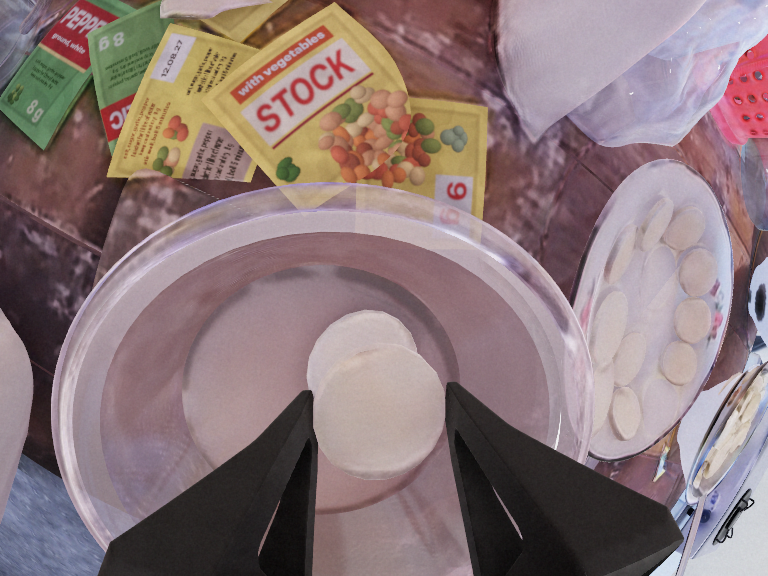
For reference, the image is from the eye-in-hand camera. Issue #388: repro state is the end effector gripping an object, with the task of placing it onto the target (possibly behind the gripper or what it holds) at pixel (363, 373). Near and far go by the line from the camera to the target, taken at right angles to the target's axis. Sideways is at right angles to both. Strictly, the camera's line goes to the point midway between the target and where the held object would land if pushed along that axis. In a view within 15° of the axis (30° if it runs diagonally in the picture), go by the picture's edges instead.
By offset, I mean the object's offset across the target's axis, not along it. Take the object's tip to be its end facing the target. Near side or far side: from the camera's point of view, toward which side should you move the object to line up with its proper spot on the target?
Far side

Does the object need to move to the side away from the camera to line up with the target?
Yes
